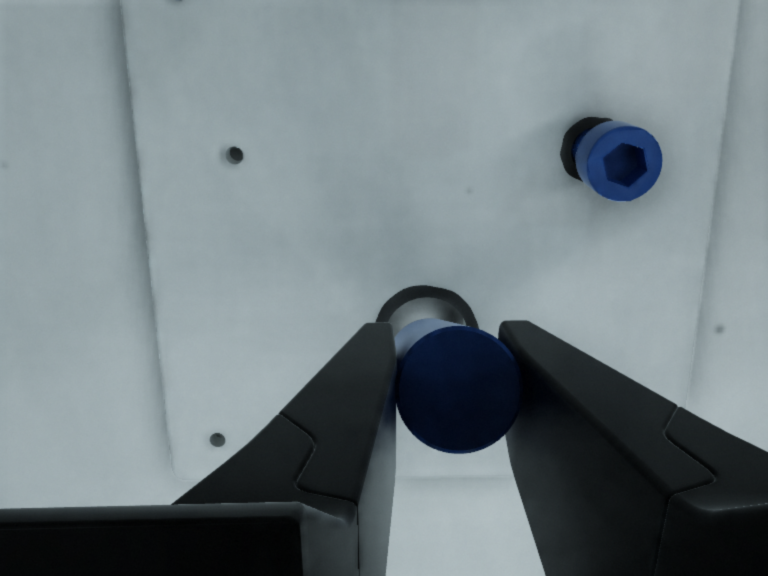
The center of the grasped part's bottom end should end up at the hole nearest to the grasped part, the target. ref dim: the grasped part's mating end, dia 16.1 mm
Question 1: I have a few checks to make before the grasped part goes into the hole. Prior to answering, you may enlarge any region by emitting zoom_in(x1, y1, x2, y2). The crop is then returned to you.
zoom_in(230, 186, 620, 576)
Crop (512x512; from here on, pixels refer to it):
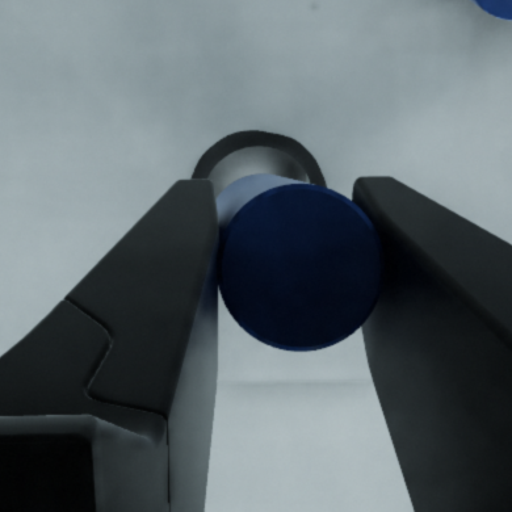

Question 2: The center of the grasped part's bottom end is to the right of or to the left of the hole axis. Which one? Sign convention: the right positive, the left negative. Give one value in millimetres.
0

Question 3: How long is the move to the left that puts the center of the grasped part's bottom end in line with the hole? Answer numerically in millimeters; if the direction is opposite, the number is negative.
0

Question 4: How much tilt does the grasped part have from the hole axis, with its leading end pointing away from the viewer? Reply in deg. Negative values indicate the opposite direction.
+19

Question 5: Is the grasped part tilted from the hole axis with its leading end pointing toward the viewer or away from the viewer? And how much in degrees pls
away, 19°

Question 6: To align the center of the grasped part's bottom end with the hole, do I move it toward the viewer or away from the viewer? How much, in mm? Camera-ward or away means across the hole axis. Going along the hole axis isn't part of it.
0 mm

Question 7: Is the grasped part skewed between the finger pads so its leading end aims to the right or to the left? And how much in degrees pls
right, 1°

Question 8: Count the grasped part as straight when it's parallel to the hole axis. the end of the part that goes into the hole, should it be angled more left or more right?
right

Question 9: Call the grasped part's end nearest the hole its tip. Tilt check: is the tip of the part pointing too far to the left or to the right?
left
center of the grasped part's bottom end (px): (262, 228)
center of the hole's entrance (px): (257, 197)
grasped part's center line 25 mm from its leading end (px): (277, 243)
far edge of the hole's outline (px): (266, 247)
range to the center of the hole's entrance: 15.6 cm
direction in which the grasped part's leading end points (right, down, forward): [-0.01, 0.03, 1.00]
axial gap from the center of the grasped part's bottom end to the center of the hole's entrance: 12 mm
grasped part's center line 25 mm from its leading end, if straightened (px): (276, 312)
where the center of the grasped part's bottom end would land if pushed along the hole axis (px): (256, 197)
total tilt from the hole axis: 20°
